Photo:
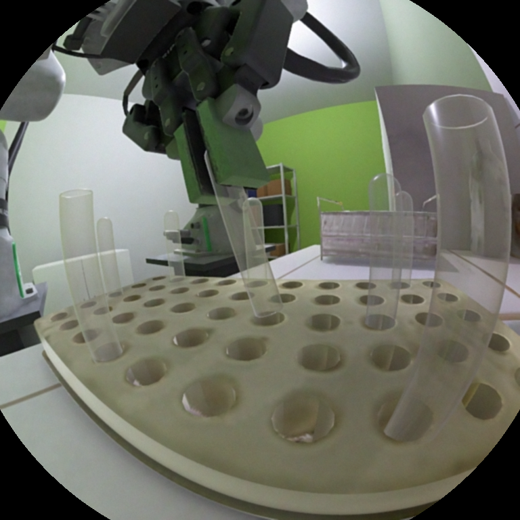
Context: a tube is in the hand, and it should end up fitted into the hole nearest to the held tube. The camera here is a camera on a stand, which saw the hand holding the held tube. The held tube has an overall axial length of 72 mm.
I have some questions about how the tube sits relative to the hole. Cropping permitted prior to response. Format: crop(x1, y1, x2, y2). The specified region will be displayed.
crop(180, 190, 330, 340)
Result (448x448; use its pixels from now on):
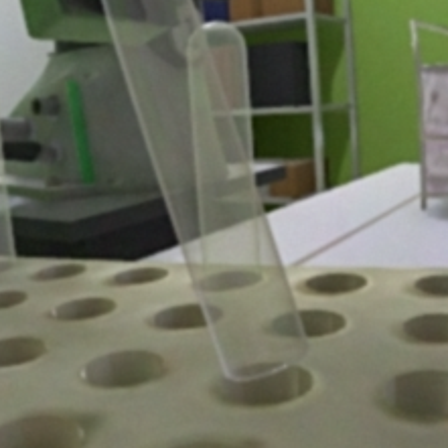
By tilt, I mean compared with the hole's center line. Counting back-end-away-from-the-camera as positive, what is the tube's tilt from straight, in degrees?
10.1 degrees
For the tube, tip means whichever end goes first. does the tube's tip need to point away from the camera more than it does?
yes
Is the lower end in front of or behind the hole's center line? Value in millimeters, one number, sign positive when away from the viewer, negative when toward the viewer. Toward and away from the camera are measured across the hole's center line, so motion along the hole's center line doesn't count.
0
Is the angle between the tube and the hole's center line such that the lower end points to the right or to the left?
Right
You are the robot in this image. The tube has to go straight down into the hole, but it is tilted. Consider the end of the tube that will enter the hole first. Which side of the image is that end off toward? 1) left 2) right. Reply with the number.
2
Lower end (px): (268, 364)
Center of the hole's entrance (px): (267, 382)
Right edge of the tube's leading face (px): (310, 350)
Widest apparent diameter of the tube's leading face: 89 px
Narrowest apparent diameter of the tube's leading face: 21 px
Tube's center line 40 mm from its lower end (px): (168, 66)
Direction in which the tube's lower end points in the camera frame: [0.32, 0.95, 0.00]
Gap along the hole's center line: 3 mm
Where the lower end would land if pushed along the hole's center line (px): (269, 382)
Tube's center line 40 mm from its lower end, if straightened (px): (247, 40)
